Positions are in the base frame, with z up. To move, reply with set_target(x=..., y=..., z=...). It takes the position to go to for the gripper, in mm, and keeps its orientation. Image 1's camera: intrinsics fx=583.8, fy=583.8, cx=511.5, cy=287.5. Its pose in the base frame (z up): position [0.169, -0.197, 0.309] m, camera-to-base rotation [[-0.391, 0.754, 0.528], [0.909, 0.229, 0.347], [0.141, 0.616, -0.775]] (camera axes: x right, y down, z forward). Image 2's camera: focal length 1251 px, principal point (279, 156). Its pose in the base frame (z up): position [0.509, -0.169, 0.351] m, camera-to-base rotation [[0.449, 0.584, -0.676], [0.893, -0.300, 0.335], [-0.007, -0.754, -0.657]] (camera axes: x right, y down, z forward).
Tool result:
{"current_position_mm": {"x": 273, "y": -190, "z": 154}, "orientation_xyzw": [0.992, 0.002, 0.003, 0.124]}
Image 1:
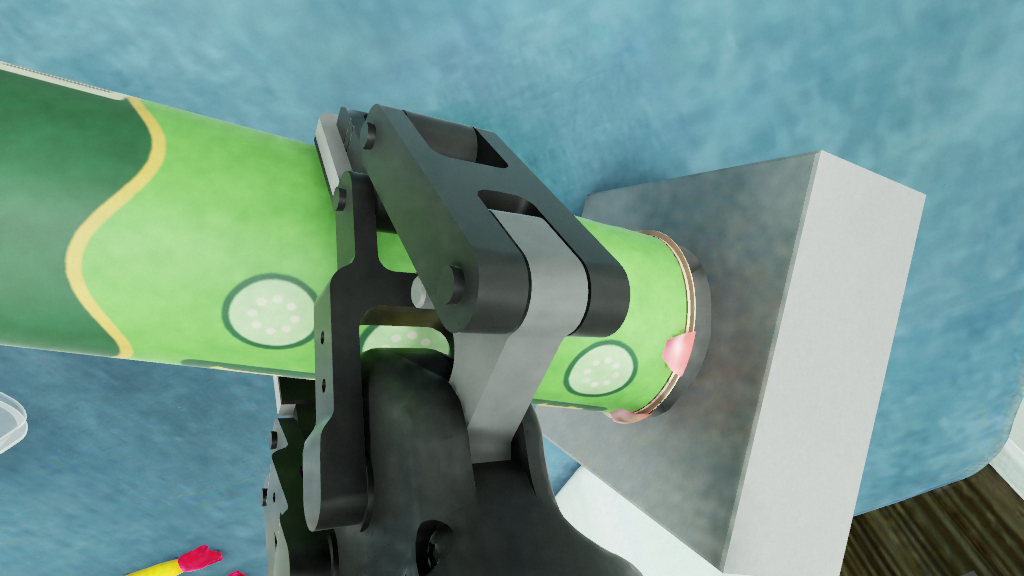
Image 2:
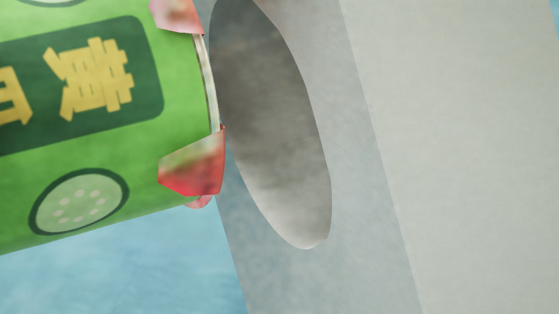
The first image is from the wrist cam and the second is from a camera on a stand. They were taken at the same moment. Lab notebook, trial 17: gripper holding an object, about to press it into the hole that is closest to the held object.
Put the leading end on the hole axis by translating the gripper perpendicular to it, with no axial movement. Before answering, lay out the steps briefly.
Now at {"x": 273, "y": -190, "z": 154}
Move by {"x": 11, "y": 0, "z": -15}
x: 273 + 11 = 284
y: -190 + 0 = -190
z: 154 - 15 = 139
Final answer: set_target(x=284, y=-190, z=139)
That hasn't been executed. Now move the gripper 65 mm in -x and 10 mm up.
set_target(x=208, y=-190, z=164)
